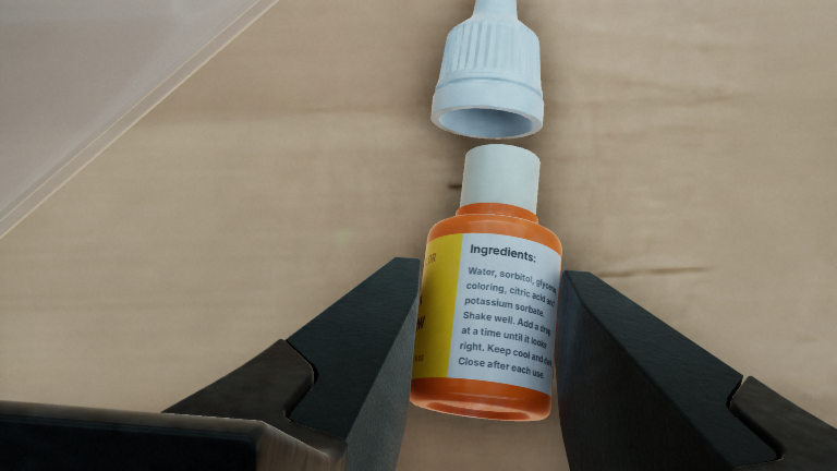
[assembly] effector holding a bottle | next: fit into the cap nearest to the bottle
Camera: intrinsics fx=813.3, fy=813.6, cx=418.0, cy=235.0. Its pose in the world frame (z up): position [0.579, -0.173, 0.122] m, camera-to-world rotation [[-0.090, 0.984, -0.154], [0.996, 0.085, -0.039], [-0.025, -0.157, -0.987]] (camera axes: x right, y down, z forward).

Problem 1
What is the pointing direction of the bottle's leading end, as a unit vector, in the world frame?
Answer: [-0.99, 0.03, -0.16]

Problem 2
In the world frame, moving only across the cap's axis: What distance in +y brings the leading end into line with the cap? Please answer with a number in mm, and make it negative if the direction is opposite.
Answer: -3

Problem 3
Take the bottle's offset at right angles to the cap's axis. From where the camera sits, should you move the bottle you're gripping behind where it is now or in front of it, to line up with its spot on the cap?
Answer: Behind

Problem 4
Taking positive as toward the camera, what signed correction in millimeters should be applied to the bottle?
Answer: -6 mm

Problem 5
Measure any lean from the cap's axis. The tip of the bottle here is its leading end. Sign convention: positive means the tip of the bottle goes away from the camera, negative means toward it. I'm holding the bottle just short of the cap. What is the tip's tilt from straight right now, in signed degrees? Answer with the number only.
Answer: 9

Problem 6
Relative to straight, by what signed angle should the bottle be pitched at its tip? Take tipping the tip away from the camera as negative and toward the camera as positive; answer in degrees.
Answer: +9°

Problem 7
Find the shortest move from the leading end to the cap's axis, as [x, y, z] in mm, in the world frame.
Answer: [0.0, -2.6, -5.9]

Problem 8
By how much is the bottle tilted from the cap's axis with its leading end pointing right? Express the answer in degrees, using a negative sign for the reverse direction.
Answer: 1

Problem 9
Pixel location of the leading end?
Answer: [502, 160]

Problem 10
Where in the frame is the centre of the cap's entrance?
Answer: [486, 123]

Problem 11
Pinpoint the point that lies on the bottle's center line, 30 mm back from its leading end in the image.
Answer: [482, 365]

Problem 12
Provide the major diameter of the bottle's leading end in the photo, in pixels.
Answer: 75 px

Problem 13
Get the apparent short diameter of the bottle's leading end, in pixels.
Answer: 30 px

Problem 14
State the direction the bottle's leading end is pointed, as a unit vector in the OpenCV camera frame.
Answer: [0.12, -0.94, 0.31]

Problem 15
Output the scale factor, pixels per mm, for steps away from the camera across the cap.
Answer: 1.9

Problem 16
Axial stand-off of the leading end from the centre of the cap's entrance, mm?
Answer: 7 mm

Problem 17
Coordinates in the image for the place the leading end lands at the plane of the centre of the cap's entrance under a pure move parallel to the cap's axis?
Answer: [506, 113]

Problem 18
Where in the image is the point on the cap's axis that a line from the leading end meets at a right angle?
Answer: [482, 168]
